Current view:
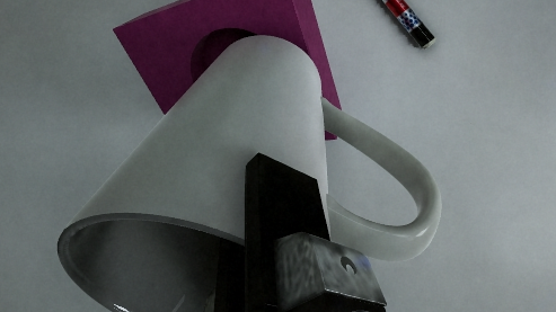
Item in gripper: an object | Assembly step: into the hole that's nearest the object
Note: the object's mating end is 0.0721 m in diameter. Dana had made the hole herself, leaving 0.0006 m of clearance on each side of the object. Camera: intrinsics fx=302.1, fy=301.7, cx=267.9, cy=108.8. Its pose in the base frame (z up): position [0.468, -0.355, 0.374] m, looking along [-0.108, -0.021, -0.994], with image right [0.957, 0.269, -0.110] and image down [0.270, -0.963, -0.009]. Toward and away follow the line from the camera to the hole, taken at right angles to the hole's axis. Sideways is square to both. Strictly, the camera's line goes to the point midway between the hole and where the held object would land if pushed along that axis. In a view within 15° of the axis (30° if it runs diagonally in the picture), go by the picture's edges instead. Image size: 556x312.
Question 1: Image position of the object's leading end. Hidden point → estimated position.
[266, 86]
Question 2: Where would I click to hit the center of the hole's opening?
[239, 80]
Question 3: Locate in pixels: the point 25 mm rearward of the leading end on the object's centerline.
[258, 108]
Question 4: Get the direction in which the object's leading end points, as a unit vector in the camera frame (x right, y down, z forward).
[0.17, -0.57, 0.80]
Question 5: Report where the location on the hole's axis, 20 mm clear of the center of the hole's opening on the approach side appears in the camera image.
[228, 95]
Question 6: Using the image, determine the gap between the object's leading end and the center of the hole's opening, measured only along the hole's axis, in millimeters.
6.6 mm
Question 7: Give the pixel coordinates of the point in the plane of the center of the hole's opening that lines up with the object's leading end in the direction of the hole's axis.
[269, 81]
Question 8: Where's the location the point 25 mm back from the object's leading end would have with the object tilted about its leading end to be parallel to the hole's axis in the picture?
[253, 107]
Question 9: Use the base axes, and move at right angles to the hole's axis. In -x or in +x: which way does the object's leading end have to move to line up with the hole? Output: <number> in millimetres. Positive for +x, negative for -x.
-20.4
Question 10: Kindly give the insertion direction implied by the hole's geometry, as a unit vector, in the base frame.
[0.04, 0.59, -0.81]
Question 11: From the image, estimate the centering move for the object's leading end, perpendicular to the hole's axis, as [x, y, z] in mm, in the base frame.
[-20.4, -4.2, -4.0]
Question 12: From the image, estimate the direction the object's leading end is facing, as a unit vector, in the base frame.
[-0.07, 0.58, -0.81]
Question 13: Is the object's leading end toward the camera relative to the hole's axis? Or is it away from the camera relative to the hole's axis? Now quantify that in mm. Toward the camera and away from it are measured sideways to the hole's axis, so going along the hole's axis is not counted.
toward, 12.7 mm
